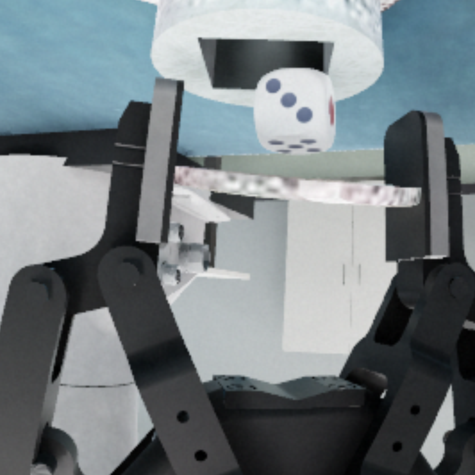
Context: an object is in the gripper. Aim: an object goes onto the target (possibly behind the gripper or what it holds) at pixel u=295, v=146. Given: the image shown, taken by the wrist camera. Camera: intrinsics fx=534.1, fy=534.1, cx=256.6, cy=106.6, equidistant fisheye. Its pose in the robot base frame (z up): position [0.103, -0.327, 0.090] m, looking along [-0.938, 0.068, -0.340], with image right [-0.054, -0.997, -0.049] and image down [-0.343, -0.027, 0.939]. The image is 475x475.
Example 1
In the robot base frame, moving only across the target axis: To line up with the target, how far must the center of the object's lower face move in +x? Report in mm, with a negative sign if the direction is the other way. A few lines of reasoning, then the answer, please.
Move right ≈ -0.3 mm, along [0.01, -1.00, 0.00]
Move away from the camera ≈ -0.4 mm, along [-1.00, -0.01, 0.00]
x: -0.3 × 0.01 + -0.4 × -1.0 = 0.4 mm
=> 0.4
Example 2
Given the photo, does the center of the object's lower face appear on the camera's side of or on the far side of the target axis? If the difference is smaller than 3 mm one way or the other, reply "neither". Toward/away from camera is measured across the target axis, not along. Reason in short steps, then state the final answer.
Leading end at (295, 177), target at (295, 146)
Gap along the axis ≈ 7.6 mm
Pushed straight on, it lands at (296, 147)
Its miss has a component of 0.5 px away from the camera
Scale that way ≈ 1.12 px/mm
Offset = 0.5 / 1.12 = 0.4 mm
=> neither
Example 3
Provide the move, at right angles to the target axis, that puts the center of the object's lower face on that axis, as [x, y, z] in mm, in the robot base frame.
[0.4, 0.3, 0.0]
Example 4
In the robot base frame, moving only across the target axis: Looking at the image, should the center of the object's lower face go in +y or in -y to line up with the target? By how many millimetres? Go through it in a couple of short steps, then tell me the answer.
Move right ≈ -0.3 mm, along [0.01, -1.00, 0.00]
Move away from the camera ≈ -0.4 mm, along [-1.00, -0.01, 0.00]
y: -0.3 × -1.0 + -0.4 × -0.01 = 0.3 mm
=> +y, 0.3 mm
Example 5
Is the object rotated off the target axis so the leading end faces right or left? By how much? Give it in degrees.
Right, 4°
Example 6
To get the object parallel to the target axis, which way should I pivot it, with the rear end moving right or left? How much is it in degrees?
Right, 4°
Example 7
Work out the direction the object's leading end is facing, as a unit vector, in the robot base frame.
[0.22, -0.06, -0.97]
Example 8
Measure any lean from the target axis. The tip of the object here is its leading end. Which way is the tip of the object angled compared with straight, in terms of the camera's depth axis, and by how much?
Toward the camera, 13°
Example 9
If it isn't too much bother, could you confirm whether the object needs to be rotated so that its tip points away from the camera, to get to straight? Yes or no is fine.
Yes
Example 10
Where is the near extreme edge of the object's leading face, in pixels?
(293, 179)
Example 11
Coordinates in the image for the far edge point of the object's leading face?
(297, 177)
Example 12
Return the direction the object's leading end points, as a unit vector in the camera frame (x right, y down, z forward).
[0.10, -0.99, 0.12]
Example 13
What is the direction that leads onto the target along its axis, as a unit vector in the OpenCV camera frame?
[0.05, -0.94, 0.34]
